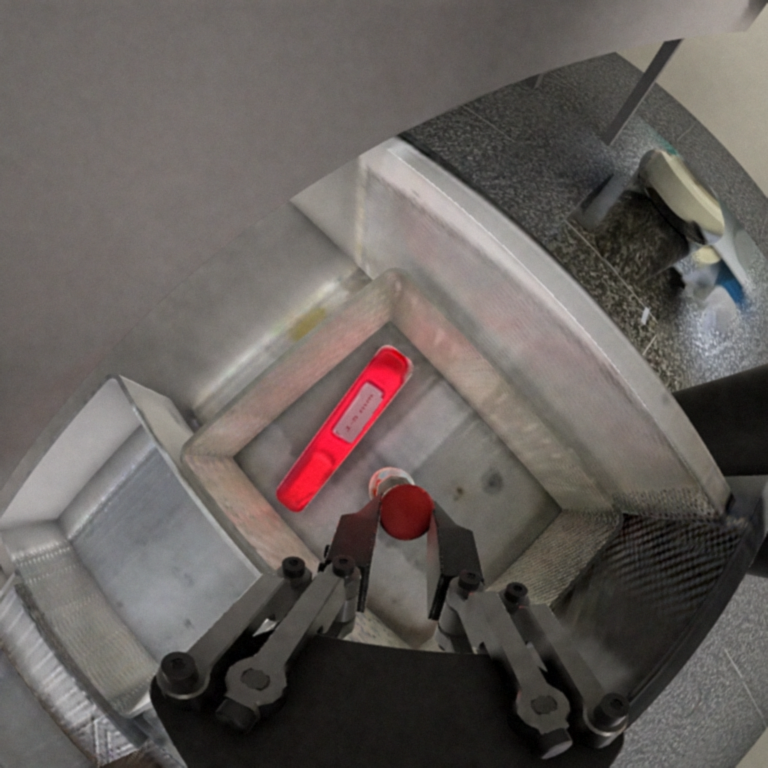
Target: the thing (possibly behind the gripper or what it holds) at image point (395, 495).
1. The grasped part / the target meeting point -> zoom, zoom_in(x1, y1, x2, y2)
zoom_in(350, 450, 450, 550)
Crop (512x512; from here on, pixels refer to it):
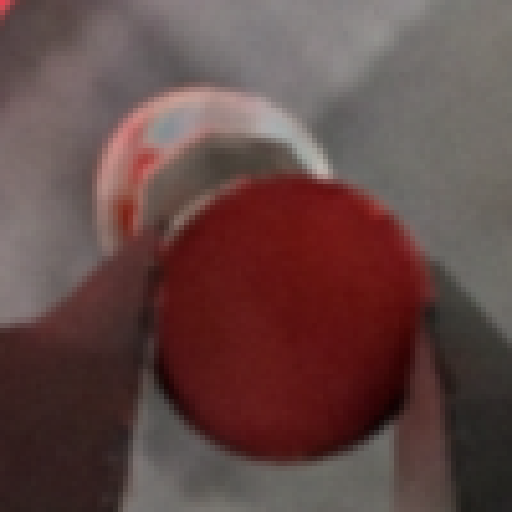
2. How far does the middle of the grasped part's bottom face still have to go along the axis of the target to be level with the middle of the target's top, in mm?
Hard to tell when looking along the axis: roughly 5 to 23 mm. A look from the side would settle it.
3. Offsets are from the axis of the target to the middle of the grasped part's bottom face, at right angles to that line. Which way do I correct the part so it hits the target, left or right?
left
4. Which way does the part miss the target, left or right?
right
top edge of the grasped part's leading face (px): (277, 175)
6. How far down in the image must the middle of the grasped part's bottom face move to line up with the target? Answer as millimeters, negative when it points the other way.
-6.1
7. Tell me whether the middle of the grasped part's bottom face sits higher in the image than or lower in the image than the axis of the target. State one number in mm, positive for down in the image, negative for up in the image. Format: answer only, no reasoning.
6.1
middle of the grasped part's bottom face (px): (278, 311)
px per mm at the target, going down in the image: 11.3
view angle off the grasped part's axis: 6 degrees
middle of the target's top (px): (234, 230)
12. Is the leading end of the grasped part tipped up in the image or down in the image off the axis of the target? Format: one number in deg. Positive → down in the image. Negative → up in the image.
4
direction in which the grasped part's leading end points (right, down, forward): [-0.02, 0.26, 0.97]
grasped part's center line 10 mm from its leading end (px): (288, 320)
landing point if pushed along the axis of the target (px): (269, 298)
